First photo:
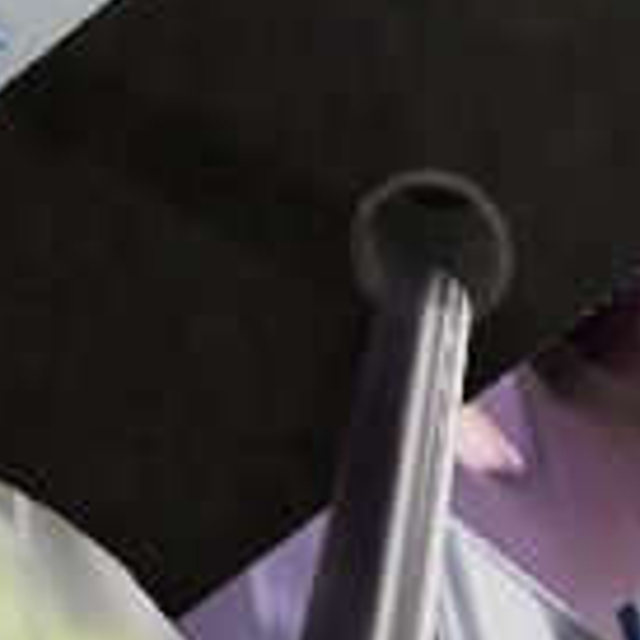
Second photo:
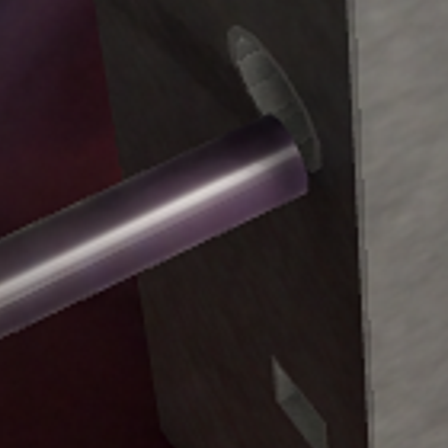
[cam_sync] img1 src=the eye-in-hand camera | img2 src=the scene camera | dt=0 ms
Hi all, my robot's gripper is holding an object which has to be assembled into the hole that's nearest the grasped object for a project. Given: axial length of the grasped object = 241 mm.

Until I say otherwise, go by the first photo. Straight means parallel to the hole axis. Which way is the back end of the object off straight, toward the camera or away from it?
Toward the camera, by 4°.
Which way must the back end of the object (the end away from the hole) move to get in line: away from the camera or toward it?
Away from the camera
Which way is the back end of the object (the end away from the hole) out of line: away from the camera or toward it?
Toward it
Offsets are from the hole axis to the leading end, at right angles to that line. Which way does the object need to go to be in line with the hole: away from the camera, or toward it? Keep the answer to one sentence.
It needs to go toward the camera.
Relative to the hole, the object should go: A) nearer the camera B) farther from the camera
A
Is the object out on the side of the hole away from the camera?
Yes
